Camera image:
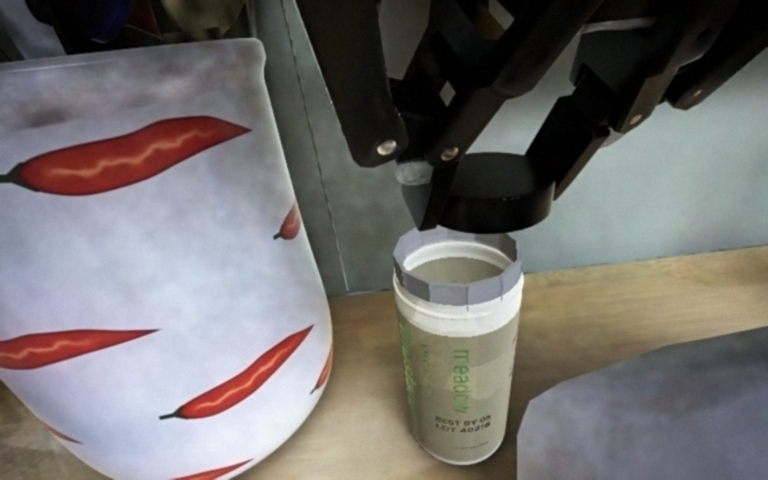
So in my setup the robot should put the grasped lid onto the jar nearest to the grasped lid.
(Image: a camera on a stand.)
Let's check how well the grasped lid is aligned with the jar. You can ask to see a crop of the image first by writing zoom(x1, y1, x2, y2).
zoom(320, 30, 650, 360)
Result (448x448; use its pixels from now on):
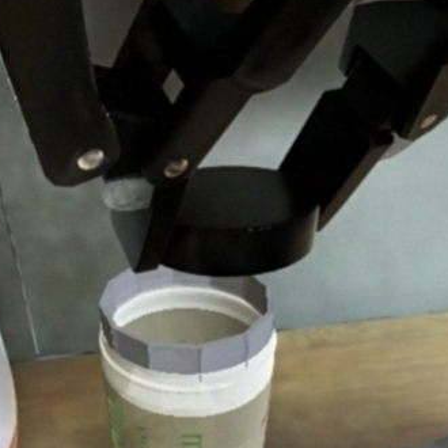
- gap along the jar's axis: 4 mm
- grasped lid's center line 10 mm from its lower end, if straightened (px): [222, 203]
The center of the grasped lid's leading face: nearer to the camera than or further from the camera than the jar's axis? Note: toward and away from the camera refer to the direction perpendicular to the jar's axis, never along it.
further
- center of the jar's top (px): [183, 295]
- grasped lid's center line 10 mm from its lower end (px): [223, 203]
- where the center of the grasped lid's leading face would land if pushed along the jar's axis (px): [221, 246]
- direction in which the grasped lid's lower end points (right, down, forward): [0.10, 0.85, 0.52]
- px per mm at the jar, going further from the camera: 2.1
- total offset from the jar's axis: 29 mm
